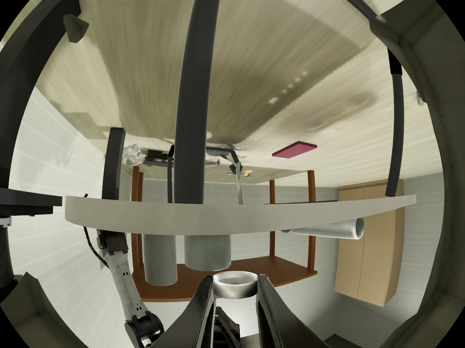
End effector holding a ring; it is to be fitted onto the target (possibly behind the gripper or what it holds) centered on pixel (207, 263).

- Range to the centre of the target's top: 10.8 cm

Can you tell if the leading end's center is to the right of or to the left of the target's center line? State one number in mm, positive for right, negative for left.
+15

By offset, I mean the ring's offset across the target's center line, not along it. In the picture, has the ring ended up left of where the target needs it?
No
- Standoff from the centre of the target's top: 7 mm
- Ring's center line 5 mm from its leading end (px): (235, 285)
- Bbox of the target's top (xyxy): [184, 257, 231, 271]
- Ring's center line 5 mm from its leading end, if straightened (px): (235, 285)

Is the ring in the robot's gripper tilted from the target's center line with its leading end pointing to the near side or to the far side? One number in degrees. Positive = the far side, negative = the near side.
+3

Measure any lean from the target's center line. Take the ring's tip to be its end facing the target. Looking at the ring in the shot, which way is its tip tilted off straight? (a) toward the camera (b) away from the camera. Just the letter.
b
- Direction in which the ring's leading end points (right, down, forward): [-0.01, -0.97, 0.23]
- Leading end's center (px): (235, 277)

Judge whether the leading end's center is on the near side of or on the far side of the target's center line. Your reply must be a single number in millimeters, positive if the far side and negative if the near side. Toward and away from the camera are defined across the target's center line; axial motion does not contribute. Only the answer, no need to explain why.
-4

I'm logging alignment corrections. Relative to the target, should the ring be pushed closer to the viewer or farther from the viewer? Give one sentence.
It should be pushed farther from the viewer.
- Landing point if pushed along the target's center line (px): (235, 266)
